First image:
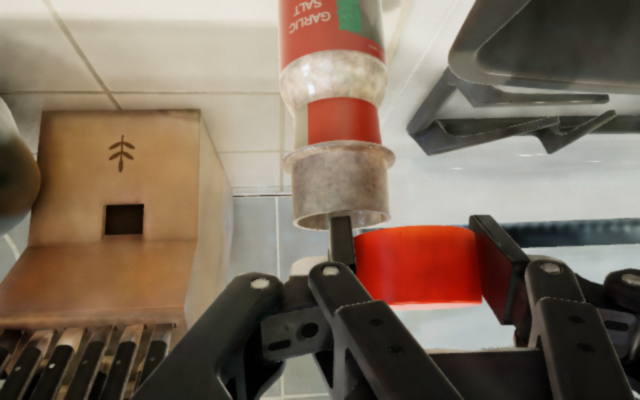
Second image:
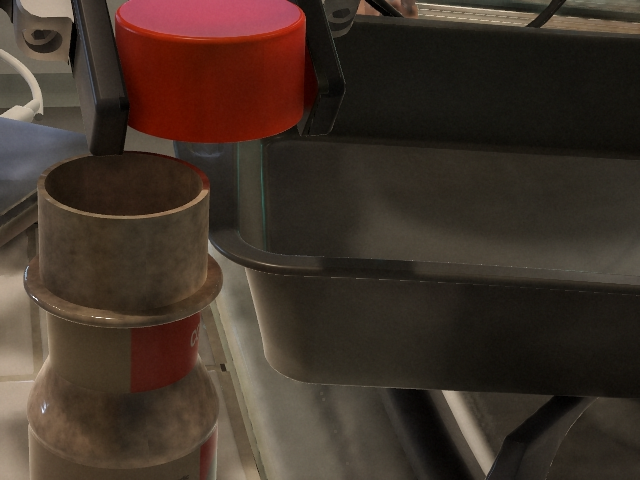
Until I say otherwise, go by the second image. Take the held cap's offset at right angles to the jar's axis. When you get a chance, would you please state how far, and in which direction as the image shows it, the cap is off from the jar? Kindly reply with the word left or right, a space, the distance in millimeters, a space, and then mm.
right 19.1 mm

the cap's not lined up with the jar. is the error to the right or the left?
to the right

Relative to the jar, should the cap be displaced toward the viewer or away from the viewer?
Toward the viewer
